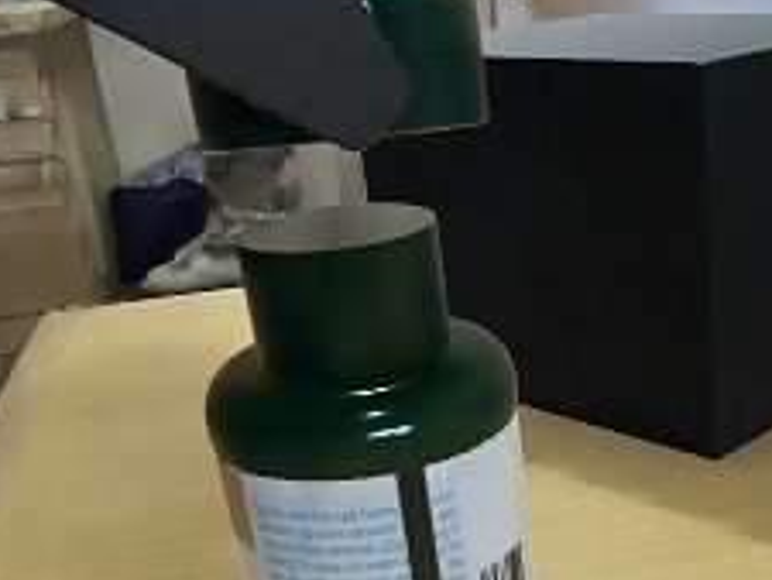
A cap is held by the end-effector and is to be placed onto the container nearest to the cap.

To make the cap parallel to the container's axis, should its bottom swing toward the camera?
no

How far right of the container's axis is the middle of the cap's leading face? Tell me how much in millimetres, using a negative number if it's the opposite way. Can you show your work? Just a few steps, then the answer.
Bottom at (348, 138), container at (336, 226)
Gap along the axis ≈ 15.0 mm
Pushed straight on, it lands at (364, 245)
Its miss has a component of 25.1 px right
Scale that way ≈ 6.77 px/mm
Offset = 25.1 / 6.77 = 3.7 mm
So: +3.7

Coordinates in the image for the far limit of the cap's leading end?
(347, 138)

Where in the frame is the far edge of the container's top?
(334, 206)

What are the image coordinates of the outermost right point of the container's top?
(436, 214)

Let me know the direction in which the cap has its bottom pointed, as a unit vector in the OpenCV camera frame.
[0.10, 0.94, 0.32]

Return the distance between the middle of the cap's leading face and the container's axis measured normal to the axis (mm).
15.8
